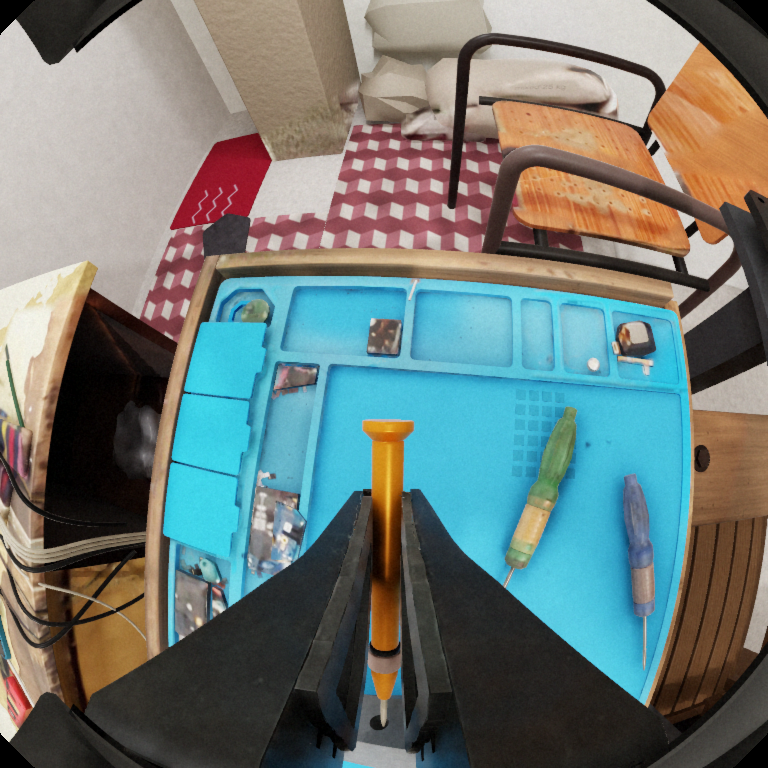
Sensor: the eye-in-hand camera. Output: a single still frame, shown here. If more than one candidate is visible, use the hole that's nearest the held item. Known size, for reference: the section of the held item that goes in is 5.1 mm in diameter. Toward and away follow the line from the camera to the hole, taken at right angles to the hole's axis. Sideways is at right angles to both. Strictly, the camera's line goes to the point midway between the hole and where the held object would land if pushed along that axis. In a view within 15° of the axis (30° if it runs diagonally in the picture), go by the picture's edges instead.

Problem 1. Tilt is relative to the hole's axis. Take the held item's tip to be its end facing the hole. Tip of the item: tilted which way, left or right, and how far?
18.3° to the left

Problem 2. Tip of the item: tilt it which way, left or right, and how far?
18.3° to the right

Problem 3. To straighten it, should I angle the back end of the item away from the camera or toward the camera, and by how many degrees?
Toward the camera, 7.3 degrees

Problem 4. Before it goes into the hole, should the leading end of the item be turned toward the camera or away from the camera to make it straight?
away

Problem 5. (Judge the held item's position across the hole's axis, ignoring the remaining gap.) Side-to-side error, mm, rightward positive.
1 mm

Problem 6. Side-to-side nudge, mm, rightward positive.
-1 mm

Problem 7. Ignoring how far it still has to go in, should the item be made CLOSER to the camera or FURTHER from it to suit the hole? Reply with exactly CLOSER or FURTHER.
FURTHER
